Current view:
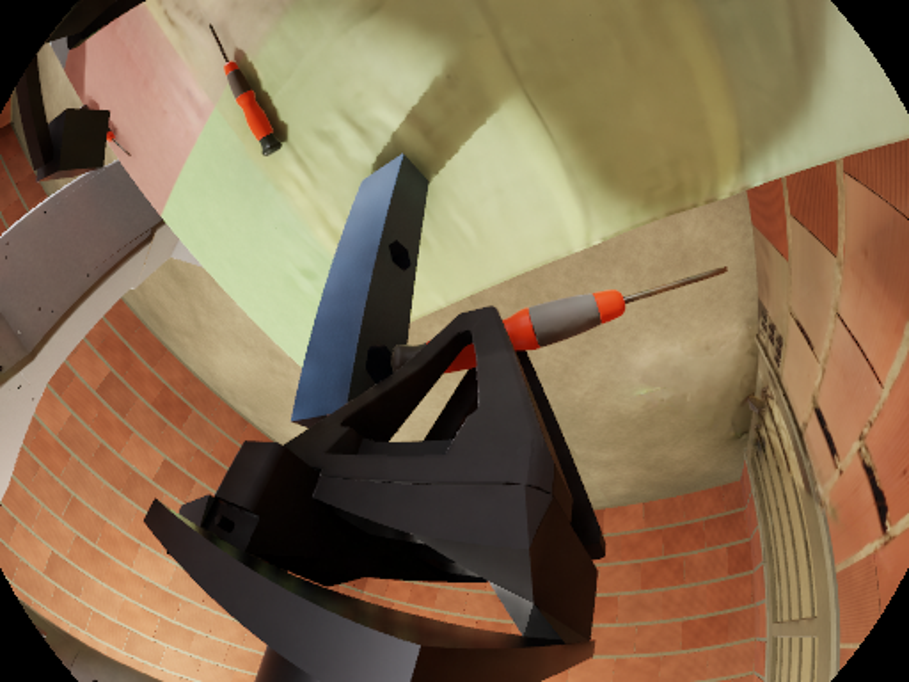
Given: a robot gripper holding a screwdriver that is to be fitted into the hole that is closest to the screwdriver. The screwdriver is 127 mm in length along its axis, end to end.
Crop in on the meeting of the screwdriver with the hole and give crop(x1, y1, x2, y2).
crop(290, 250, 540, 500)
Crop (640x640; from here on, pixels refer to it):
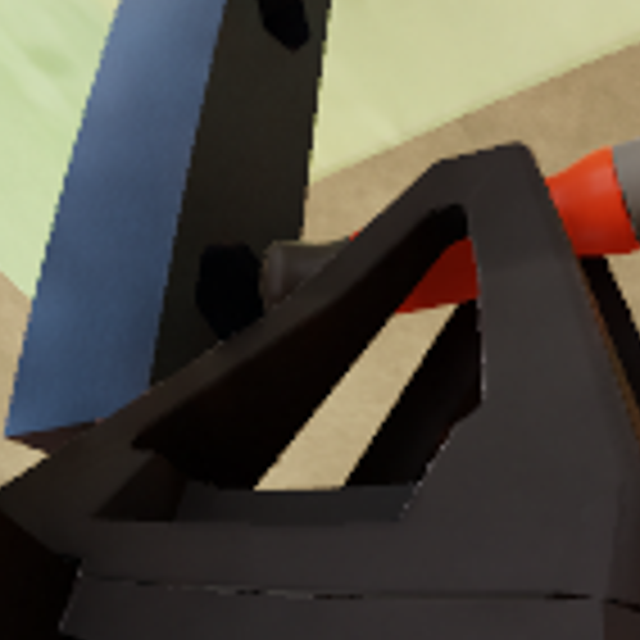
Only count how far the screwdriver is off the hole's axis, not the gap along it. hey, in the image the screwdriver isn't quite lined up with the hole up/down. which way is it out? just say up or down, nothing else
down
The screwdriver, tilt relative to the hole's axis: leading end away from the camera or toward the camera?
Toward
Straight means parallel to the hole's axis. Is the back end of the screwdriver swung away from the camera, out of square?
Yes
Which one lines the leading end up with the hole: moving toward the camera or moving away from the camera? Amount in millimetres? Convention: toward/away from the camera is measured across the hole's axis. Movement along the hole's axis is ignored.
0.1 mm toward
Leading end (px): (280, 299)
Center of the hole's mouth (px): (238, 296)
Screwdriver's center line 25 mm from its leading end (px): (432, 254)
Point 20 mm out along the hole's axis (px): (337, 265)
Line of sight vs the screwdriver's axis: 62°
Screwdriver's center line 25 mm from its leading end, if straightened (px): (418, 259)
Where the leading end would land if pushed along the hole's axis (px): (242, 310)
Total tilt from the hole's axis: 12°
